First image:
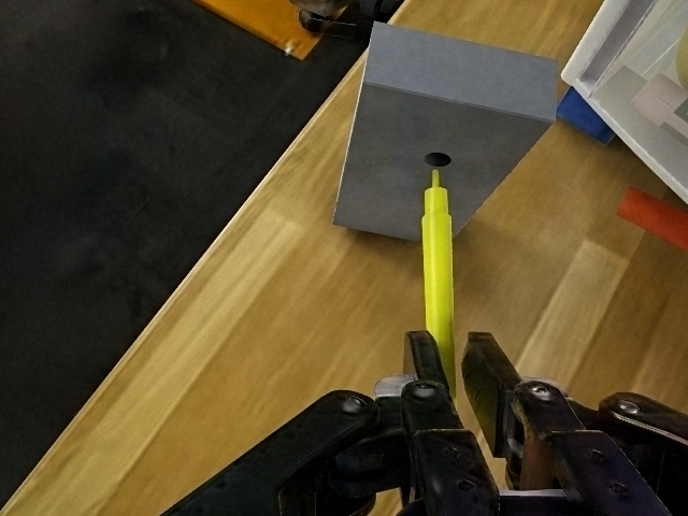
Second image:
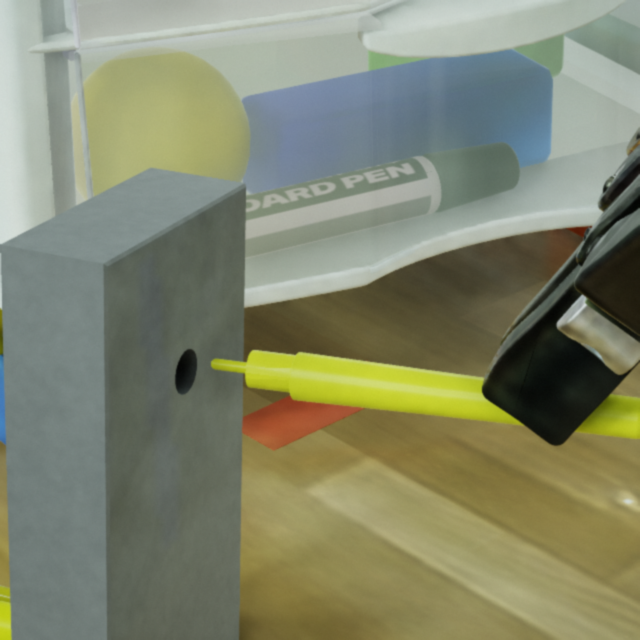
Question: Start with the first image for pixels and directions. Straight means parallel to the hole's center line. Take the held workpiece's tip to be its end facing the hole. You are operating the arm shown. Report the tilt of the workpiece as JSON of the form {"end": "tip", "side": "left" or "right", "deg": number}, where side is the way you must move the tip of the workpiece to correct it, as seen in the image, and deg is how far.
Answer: {"end": "tip", "side": "right", "deg": 7.6}
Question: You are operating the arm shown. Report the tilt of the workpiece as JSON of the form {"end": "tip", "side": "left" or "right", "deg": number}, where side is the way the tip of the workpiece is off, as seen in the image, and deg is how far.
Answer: {"end": "tip", "side": "left", "deg": 7.6}
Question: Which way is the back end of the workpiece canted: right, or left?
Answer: It's canted right.
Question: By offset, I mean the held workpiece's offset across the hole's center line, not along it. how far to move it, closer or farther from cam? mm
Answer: farther, 4 mm
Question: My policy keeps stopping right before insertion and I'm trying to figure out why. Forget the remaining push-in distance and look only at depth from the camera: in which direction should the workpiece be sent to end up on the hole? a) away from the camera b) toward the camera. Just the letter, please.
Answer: a
